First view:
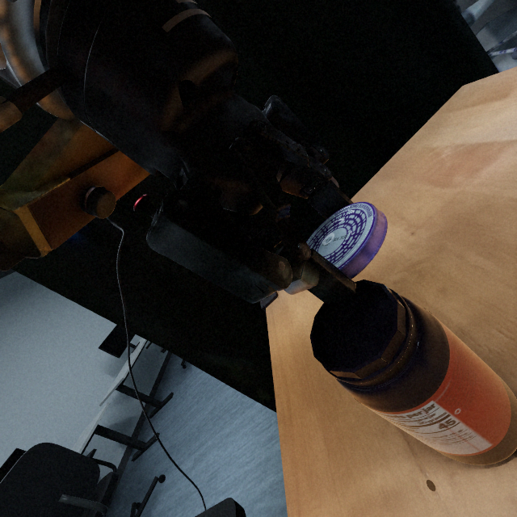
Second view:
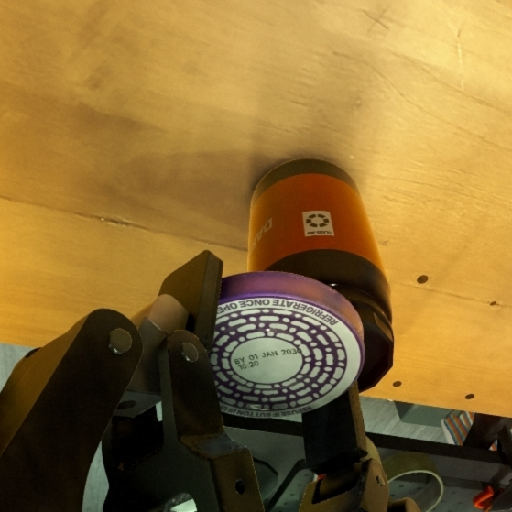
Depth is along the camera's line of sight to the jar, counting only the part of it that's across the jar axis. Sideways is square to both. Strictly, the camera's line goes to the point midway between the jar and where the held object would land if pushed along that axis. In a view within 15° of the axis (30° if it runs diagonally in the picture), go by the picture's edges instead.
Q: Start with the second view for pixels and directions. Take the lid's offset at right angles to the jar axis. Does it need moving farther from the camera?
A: Yes.
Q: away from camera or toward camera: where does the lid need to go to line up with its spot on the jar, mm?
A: away from camera, 37.6 mm
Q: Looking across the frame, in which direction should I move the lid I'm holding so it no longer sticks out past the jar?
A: To the right.
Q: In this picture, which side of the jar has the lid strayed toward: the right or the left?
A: It has strayed toward the left.
